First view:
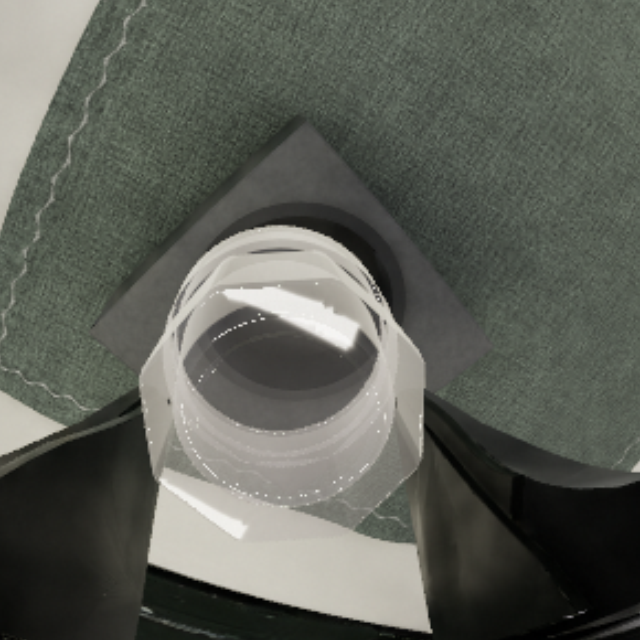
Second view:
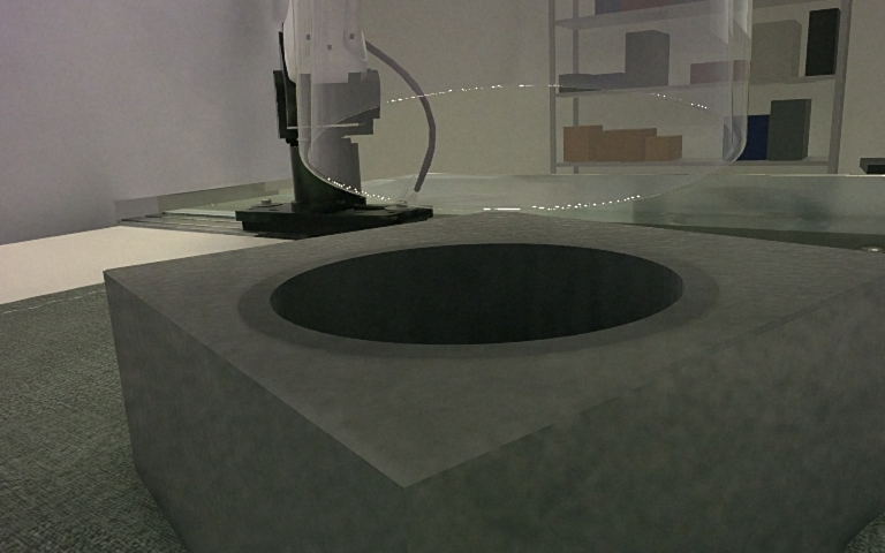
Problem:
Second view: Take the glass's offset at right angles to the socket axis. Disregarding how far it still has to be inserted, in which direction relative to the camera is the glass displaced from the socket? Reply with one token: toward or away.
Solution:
toward

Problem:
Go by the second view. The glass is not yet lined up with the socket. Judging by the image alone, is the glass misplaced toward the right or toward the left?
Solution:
Toward the right

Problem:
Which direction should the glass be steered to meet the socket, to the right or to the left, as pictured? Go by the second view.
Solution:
It should be steered to the left.

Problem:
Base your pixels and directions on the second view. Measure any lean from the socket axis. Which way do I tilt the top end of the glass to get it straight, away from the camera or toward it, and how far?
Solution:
Away from the camera, 15 degrees

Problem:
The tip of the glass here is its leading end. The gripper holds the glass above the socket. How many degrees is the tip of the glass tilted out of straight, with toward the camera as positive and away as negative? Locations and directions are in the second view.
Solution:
-15°

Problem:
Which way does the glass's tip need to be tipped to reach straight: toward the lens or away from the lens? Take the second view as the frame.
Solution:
Toward the lens, by 15°.
